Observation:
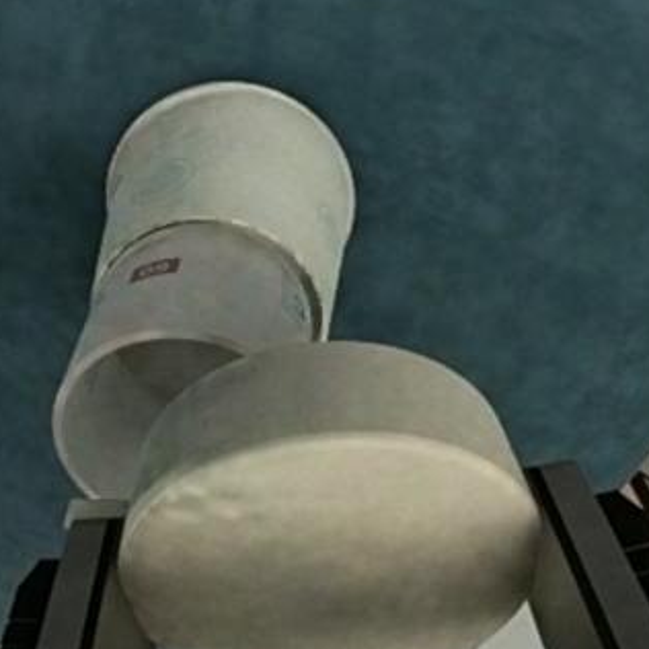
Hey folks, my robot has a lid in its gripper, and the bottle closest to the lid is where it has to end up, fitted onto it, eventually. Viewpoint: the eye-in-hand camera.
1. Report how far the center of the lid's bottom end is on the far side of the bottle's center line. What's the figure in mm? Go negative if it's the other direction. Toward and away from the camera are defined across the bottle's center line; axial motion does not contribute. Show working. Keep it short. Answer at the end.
Leading end at (324, 488), bottle at (182, 443)
Gap along the axis ≈ 26.7 mm
Pushed straight on, it lands at (317, 384)
Its miss has a component of 67.7 px nearer to the camera
Scale that way ≈ 4.51 px/mm
Offset = 67.7 / 4.51 = 15.0 mm
Answer: -15.0

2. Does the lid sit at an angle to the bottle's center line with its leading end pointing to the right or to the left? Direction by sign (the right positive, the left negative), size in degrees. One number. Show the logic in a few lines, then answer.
Leading end at (324, 488)
10 mm back along its center line: (329, 541)
If it were straight, that would be at (328, 538)
The difference has a component of 2.3 px to the right
At about 7.48 px/mm, that's 2.3 / 7.48 = 0.3 mm
Its tail end leans asin(0.3 / 10) = 2° that way, so its leading end points to the left
Answer: -2

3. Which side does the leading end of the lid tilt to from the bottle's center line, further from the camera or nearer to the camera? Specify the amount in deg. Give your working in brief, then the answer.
If it were straight, the lid would be seen about 42° from end-on
It's seen about 46° from end-on
Its tail end leans 46 - 42 = 4° further from the camera, so its leading end points nearer to the camera
Answer: Nearer, 4°

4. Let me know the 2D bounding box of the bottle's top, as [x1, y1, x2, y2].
[52, 329, 316, 536]

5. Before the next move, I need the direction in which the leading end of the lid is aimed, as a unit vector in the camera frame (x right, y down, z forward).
[-0.06, -0.43, 0.90]

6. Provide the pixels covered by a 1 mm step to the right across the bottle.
5.5
